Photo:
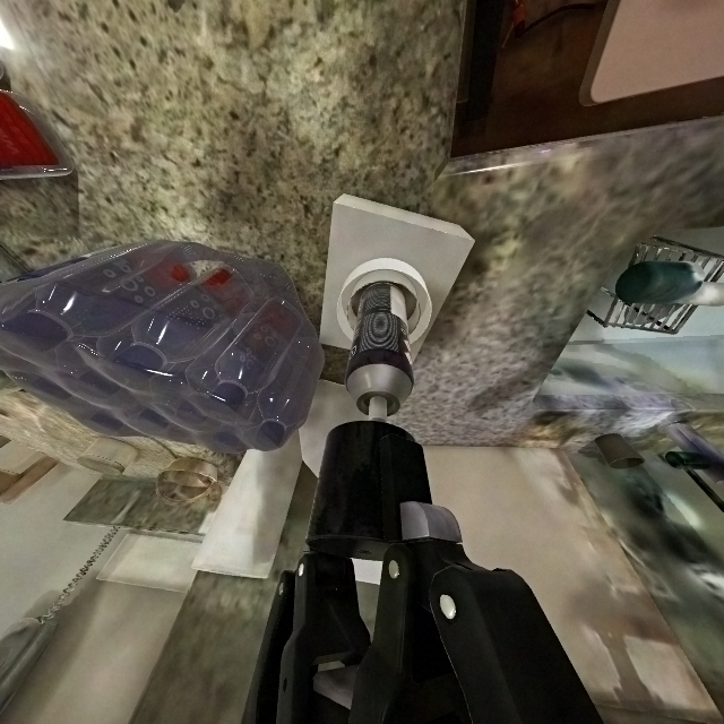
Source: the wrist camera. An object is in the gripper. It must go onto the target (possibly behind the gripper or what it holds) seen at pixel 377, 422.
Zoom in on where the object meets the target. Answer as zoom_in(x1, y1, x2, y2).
zoom_in(310, 370, 460, 520)
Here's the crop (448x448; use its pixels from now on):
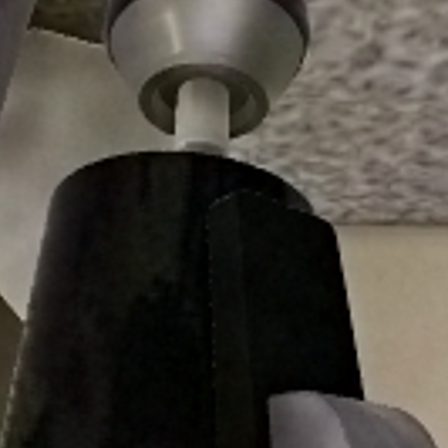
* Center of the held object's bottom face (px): [181, 225]
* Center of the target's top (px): [200, 157]
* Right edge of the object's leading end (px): [316, 235]
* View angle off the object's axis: 62.8°
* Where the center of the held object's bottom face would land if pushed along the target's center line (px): [186, 149]
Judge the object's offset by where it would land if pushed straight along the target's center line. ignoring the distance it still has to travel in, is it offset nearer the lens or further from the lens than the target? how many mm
nearer the lens, 2.7 mm
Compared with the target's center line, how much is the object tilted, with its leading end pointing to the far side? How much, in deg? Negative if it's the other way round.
0.1
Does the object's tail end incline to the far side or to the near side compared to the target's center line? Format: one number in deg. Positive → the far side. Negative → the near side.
-0.1
